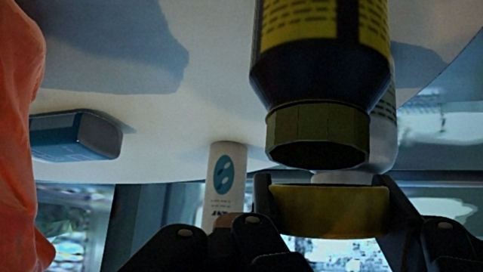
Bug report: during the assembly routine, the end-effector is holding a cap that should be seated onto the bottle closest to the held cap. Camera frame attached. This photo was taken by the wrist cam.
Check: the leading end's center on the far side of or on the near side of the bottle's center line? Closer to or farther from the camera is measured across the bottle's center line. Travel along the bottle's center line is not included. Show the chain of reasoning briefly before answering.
Leading end at [326, 184], bottle at [316, 157]
Gap along the axis ≈ 8.1 mm
Pushed straight on, it lands at [326, 162]
Its miss has a component of 4.5 px to the far side
Scale that way ≈ 0.85 px/mm
Offset = 4.5 / 0.85 = 5.3 mm
Answer: far side
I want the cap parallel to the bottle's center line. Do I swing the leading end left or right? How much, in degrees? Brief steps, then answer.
Leading end at [326, 184]
10 mm back along its center line: [326, 212]
If it were straight, that would be at [326, 212]
The difference has a component of 0.2 px right
At about 2.93 px/mm, that's 0.2 / 2.93 = 0.1 mm
Its tail end leans asin(0.1 / 10) = 1° that way, so its leading end points left
Answer: right, 1°
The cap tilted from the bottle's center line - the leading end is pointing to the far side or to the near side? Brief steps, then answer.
If it were straight, the cap would be seen about 76° from end-on
It's seen about 92° from end-on
Its tail end leans 92 - 76 = 16° to the far side, so its leading end points to the near side
Answer: near side
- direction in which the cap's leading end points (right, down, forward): [0.02, -1.00, 0.08]
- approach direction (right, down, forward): [0.08, -0.94, 0.34]
